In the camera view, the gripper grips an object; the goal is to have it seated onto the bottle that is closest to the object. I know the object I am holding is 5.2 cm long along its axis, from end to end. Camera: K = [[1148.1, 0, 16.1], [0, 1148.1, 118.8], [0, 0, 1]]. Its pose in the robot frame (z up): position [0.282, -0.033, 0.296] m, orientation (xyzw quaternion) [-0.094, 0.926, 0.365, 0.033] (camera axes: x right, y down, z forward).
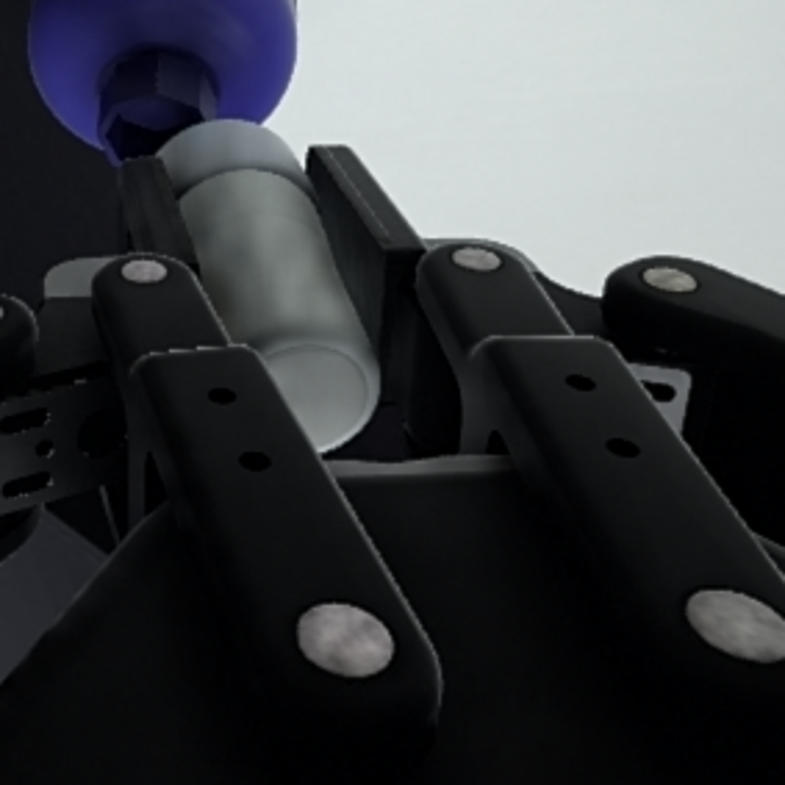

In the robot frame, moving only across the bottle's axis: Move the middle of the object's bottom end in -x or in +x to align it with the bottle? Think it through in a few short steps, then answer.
Move right ≈ -10.9 mm, along [-0.97, -0.23, 0.00]
Move away from the camera ≈ 3.4 mm, along [-0.23, 0.97, 0.00]
x: -10.9 × -0.97 + 3.4 × -0.23 = 9.8 mm
So: +x
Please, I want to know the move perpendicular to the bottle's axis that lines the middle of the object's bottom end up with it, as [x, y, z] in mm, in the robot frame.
[9.8, 5.8, 0.0]
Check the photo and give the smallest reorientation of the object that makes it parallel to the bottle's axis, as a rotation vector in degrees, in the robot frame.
[-19, 5, 0]
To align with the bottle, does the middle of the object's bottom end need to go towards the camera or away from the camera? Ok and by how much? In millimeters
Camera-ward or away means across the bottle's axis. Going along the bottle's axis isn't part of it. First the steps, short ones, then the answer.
Leading end at (221, 191), bottle at (154, 137)
Gap along the axis ≈ 15.4 mm
Pushed straight on, it lands at (221, 124)
Its miss has a component of 15.1 px towards the camera
Scale that way ≈ 4.41 px/mm
Offset = 15.1 / 4.41 = 3.4 mm
So: Away, 3.4 mm
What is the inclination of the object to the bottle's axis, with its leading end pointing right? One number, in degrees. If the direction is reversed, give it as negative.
-10
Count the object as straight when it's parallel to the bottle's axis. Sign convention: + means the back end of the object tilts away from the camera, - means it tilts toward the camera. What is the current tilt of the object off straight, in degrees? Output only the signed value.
-18
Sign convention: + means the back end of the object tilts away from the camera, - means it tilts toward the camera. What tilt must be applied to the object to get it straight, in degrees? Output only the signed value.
+18
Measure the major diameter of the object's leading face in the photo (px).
163 px
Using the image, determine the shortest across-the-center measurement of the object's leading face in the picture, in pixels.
140 px
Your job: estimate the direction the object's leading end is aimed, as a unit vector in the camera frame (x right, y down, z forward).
[-0.02, -0.41, 0.91]
